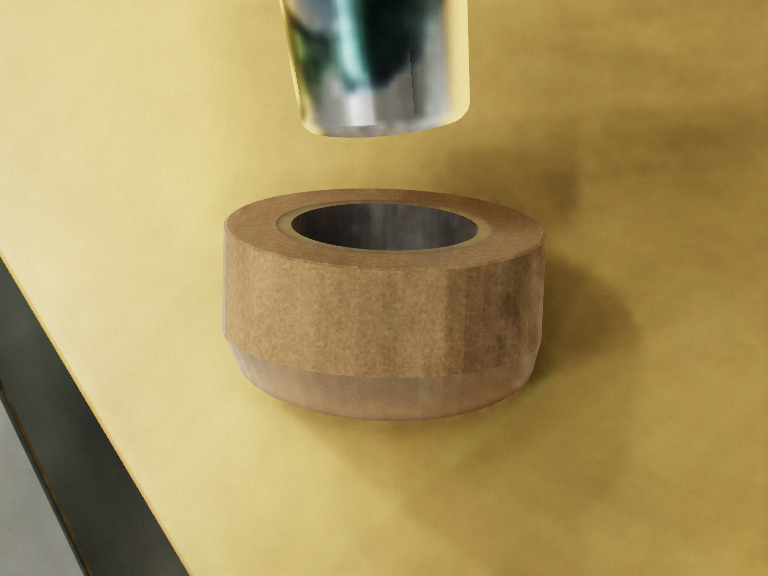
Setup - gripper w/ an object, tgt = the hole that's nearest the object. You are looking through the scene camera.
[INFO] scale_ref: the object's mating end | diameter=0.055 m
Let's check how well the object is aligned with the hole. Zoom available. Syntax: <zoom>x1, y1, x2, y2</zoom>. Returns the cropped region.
<zoom>210, 0, 630, 420</zoom>
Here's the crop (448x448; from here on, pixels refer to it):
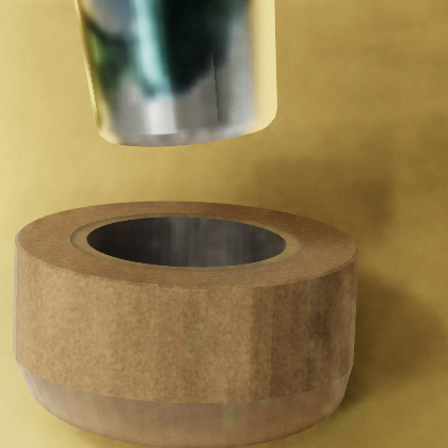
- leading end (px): (187, 132)
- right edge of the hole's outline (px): (286, 244)
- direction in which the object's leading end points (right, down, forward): [0.10, 0.97, 0.22]
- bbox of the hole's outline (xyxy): [87, 216, 286, 267]

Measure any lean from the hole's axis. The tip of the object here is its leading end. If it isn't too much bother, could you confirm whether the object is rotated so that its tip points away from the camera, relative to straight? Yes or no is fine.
No

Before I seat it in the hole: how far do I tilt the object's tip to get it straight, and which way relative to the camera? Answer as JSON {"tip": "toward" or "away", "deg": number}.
{"tip": "away", "deg": 3}
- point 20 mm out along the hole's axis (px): (188, 173)
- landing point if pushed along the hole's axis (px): (184, 241)

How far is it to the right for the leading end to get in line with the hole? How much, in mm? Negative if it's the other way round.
0.6

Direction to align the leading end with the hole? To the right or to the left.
right
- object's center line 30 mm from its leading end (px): (177, 27)
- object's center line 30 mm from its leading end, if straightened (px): (191, 28)

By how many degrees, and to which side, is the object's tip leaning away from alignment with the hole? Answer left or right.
7 degrees, right
